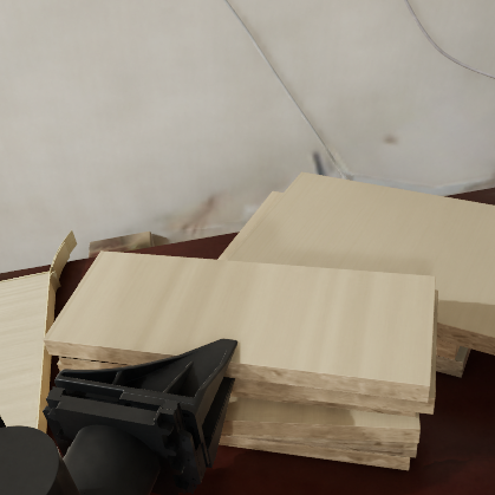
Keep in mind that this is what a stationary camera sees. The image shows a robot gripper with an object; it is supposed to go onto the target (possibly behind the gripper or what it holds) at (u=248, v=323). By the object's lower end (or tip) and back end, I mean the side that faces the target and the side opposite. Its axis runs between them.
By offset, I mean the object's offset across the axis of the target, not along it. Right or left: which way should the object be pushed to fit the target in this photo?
It should be pushed to the right.
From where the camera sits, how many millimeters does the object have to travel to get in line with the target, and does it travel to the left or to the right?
5.2 mm, to the right
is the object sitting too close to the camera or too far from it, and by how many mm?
too close to the camera, 3.1 mm
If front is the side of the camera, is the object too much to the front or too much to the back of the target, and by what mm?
Too much to the front, 3.1 mm.
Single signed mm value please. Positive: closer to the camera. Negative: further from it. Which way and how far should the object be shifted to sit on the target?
-3.1
